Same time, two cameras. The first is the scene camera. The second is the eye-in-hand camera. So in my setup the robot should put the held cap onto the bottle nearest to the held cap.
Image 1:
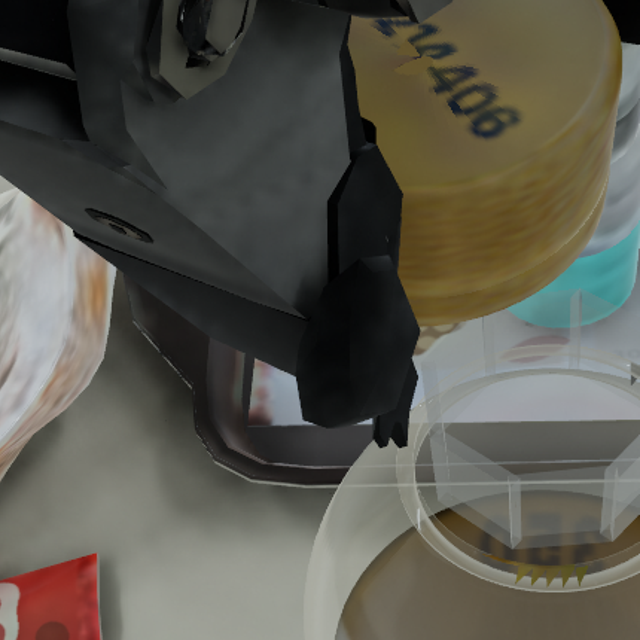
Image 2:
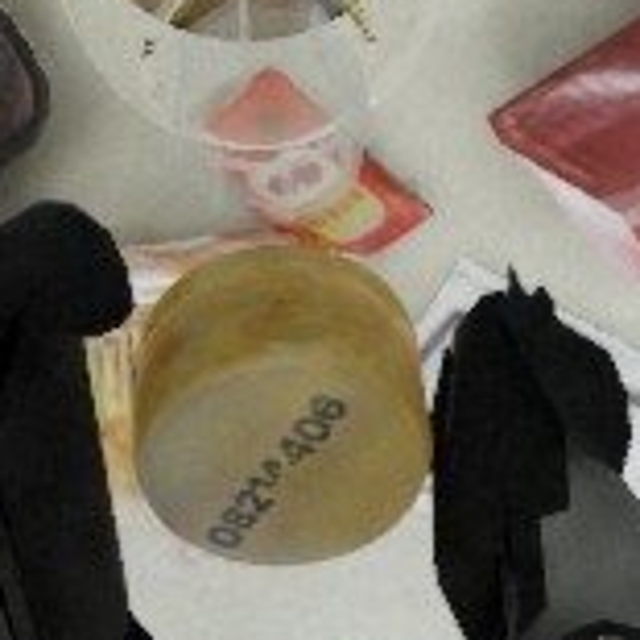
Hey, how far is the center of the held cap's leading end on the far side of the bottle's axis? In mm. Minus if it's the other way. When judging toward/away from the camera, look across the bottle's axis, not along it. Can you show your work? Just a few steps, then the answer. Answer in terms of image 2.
Image 2: leading end at (278,357), bottle at (269,138)
Image 1: leading end at (421,195), bottle at (547,385)
Let g be the gap along the axis, d the offset away from image 2's camera, and s the offset to the right in image 2
s ≈ -0.3 mm
In image 2 it looks 22.6 mm out along the axis: 0.54 g + 0.84 d = 22.6
In image 1 it looks -10.5 mm across the axis (right is positive): -0.91 d - 0.4 s = -10.5
Solving: g = 23.7 mm, d = 11.7 mm
Final answer: 11.7
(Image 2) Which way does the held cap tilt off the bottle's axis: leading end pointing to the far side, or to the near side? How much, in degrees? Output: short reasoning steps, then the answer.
Leading end at (278,357)
10 mm back along its center line: (281,422)
If it were straight, that would be at (281,426)
The difference has a component of 4.3 px to the near side
At about 7.14 px/mm, that's 4.3 / 7.14 = 0.6 mm
Its tail end leans asin(0.6 / 10) = 3° that way, so its leading end points to the far side
Final answer: 3° to the far side
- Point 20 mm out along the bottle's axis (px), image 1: (551,260)
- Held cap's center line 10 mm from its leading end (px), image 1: (421,119)
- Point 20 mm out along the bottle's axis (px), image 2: (275,246)
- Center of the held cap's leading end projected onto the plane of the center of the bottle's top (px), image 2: (271,221)
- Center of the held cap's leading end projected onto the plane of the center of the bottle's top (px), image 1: (434,344)
